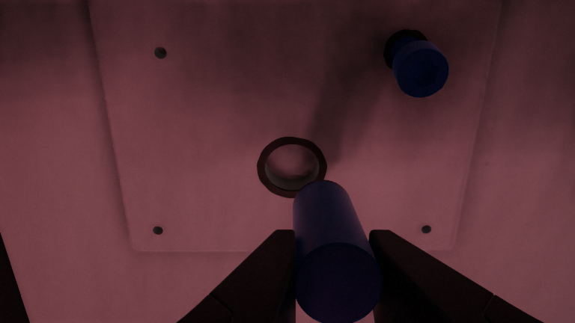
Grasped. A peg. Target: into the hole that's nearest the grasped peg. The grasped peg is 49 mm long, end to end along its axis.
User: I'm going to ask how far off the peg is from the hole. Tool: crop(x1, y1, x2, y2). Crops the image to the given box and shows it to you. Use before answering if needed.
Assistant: crop(150, 33, 440, 323)
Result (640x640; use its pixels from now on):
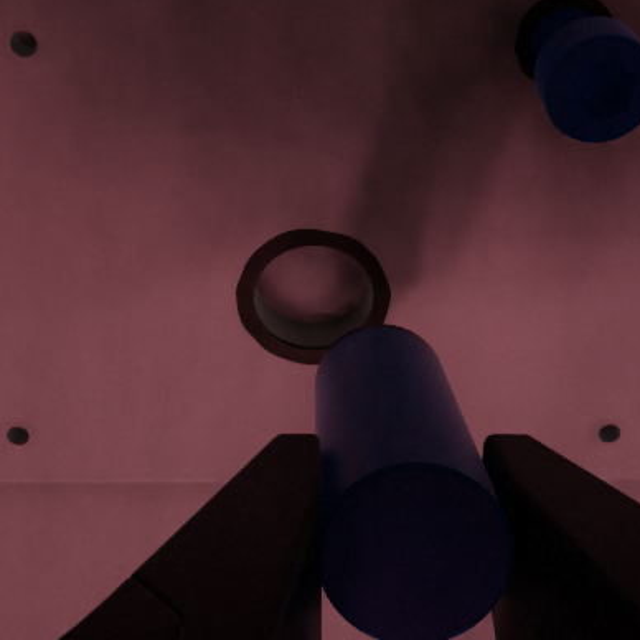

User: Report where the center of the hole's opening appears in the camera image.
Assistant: [313, 299]

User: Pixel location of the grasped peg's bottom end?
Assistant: [379, 386]

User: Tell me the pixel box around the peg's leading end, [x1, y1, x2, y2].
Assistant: [314, 323, 444, 447]

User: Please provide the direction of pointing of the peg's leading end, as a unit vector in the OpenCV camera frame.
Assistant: [0.01, -0.19, 0.98]

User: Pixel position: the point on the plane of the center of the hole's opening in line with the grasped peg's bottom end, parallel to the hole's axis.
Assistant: [368, 291]

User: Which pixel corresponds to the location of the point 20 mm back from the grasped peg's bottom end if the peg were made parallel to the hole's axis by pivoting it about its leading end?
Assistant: [392, 489]

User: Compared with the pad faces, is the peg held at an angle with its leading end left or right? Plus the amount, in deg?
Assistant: 0.6° right

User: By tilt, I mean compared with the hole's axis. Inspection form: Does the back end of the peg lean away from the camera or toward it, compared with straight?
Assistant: The back end leans 17.7° toward the camera.

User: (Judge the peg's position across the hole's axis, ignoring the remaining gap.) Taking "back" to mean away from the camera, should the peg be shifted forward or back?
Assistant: back

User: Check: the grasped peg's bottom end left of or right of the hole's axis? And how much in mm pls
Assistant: 7.8 mm right
